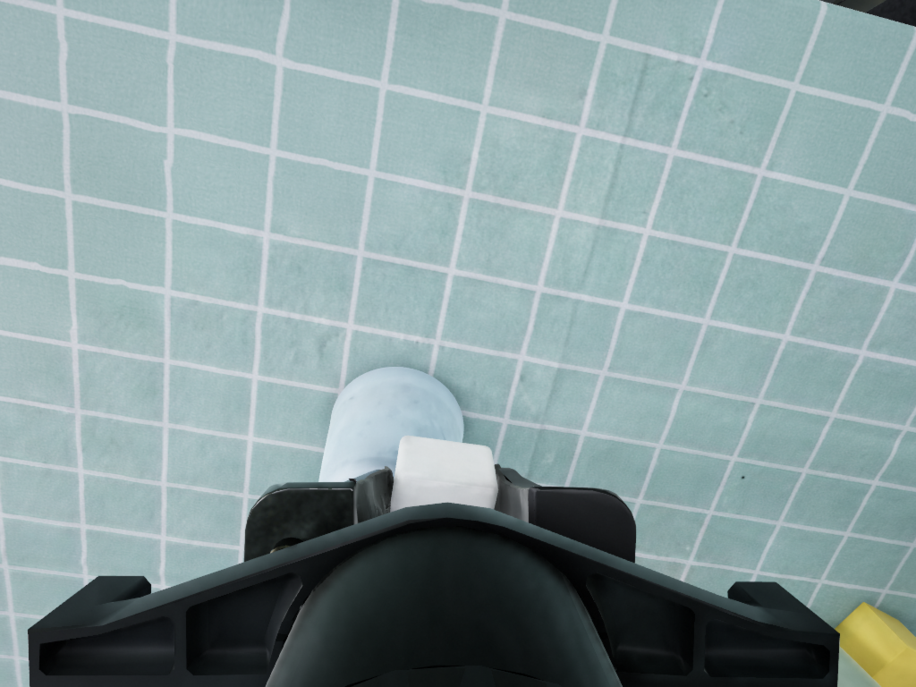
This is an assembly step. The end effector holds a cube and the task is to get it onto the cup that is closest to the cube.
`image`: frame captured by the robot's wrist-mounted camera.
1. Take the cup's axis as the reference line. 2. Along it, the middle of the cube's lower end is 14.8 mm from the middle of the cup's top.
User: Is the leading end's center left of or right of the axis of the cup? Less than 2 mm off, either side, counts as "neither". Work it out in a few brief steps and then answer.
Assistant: Leading end at [439, 477], cup at [380, 522]
Gap along the axis ≈ 14.8 mm
Pushed straight on, it lands at [440, 456]
Its miss has a component of 52.1 px right
Scale that way ≈ 2.44 px/mm
Offset = 52.1 / 2.44 = 21.4 mm
So: Right
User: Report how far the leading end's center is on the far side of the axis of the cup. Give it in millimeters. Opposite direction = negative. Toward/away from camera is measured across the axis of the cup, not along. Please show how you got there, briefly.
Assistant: Leading end at [439, 477], cup at [380, 522]
Gap along the axis ≈ 14.8 mm
Pushed straight on, it lands at [440, 456]
Its miss has a component of 71.1 px towards the camera
Scale that way ≈ 2.07 px/mm
Offset = 71.1 / 2.07 = 34.3 mm
So: -34.3
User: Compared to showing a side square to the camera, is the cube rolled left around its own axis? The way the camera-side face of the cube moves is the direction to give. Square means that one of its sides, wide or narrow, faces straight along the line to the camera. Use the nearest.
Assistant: No
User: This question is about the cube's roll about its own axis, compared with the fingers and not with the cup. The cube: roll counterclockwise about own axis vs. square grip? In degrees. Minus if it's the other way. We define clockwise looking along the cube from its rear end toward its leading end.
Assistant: -8
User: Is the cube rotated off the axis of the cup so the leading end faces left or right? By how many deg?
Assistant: 0°
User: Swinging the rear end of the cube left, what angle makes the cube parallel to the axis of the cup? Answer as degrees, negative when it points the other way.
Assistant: 0
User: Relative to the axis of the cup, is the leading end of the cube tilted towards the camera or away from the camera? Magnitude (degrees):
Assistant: 0°
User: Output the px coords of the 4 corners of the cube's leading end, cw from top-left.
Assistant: [402, 432], [491, 444], [475, 520], [390, 509]
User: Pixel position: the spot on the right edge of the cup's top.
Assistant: [444, 528]
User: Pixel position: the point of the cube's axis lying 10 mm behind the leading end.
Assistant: [439, 494]
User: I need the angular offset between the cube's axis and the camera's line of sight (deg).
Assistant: 34°
